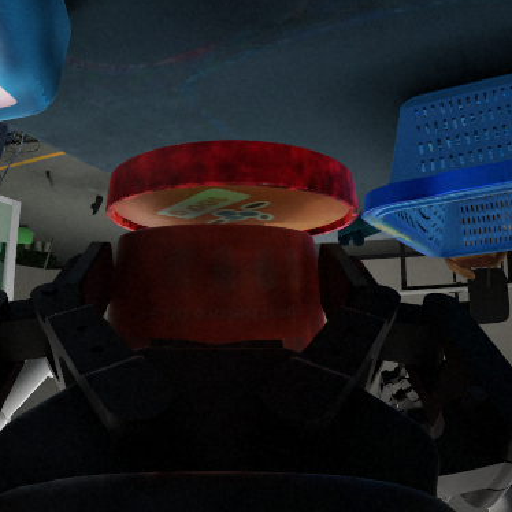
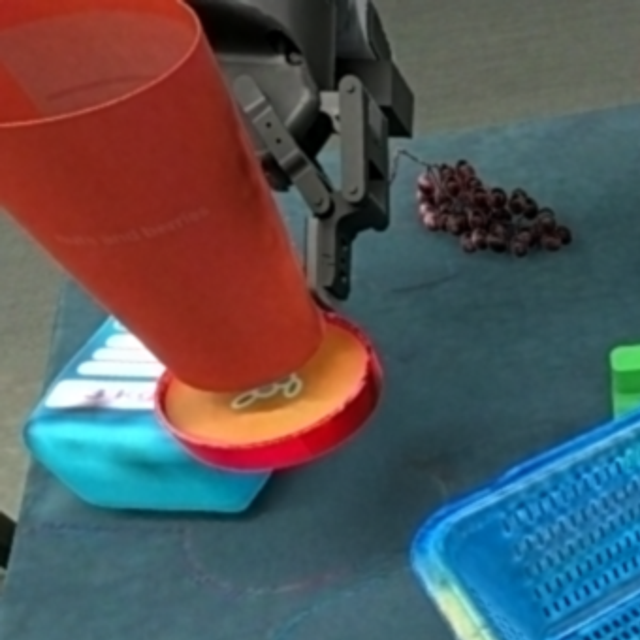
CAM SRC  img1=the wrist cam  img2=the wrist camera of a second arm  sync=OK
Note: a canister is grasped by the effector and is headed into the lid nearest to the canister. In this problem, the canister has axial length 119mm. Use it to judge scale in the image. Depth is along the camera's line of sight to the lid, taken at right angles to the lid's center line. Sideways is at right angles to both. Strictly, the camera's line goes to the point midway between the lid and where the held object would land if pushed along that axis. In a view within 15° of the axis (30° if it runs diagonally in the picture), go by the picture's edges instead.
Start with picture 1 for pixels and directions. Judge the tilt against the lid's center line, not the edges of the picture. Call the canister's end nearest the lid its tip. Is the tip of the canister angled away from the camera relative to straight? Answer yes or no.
no
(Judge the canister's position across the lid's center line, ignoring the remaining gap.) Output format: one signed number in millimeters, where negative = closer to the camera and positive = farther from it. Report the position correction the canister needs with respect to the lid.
11.5
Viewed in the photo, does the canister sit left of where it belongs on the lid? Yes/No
Yes
